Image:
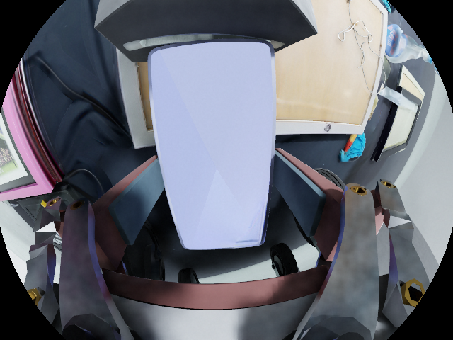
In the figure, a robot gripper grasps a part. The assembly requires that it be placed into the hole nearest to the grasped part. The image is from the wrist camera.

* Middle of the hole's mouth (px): (208, 37)
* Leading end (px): (209, 41)
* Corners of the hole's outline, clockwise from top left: (138, 41), (272, 41), (265, 46), (142, 47)
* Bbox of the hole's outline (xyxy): [138, 41, 272, 47]
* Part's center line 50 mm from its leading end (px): (213, 124)
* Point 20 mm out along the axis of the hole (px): (209, 70)
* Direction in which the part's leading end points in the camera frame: [-0.04, -0.91, -0.40]
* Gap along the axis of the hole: 0 mm
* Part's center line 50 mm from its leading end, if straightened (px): (213, 124)
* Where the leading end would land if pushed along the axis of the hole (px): (209, 40)
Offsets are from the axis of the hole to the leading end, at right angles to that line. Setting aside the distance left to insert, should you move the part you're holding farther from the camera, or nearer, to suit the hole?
Nearer
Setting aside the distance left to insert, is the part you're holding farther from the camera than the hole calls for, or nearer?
Farther
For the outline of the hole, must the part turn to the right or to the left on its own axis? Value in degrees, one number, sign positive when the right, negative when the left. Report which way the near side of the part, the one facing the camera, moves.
12
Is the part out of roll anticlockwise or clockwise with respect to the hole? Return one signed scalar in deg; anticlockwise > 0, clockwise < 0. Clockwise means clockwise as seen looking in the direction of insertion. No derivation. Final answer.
12
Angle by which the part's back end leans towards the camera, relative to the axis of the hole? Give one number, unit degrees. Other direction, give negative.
-2
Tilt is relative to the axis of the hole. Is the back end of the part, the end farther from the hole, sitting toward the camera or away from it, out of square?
Away from it
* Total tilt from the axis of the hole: 2°
